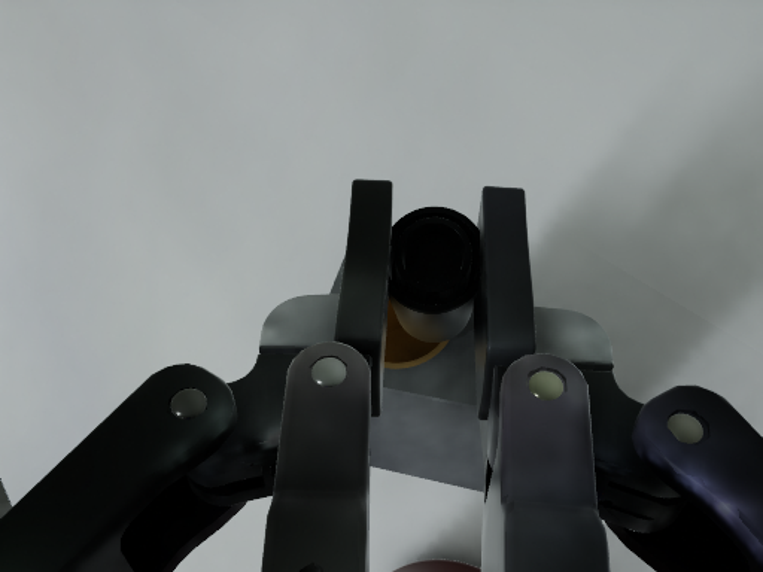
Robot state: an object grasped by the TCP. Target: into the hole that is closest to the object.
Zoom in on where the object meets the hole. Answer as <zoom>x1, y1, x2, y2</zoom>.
<zoom>280, 150, 560, 430</zoom>
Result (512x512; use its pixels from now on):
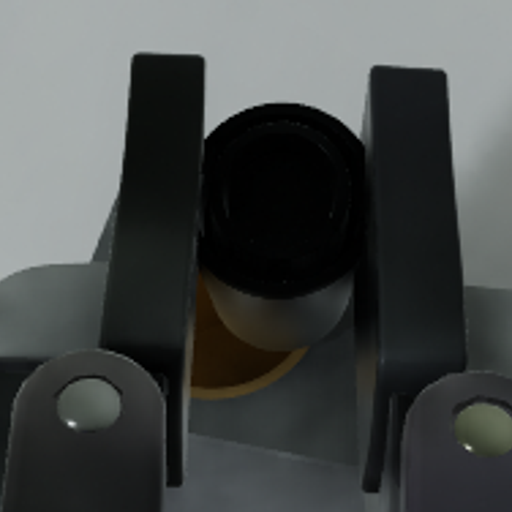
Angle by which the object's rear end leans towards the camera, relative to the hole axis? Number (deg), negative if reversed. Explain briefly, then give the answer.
Leading end at [280, 282]
30 mm back along its center line: [281, 200]
If it were straight, that would be at [253, 112]
The difference has a component of 80.1 px nearer to the camera
At about 7.75 px/mm, that's 80.1 / 7.75 = 10.3 mm
Its rear end leans asin(10.3 / 30) = 20° that way, so its leading end points further from the camera
Answer: 20
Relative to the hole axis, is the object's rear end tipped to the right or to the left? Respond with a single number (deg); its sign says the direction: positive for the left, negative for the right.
-2
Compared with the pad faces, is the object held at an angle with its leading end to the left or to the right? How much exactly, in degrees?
Right, 2°
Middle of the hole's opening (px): [219, 306]
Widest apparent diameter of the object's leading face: 142 px
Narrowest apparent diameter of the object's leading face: 138 px
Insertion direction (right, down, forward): [0.14, 0.59, 0.80]
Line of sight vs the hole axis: 35°
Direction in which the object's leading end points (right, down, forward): [0.06, 0.29, 0.96]
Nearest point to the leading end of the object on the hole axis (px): [216, 290]
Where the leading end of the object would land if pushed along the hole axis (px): [283, 299]
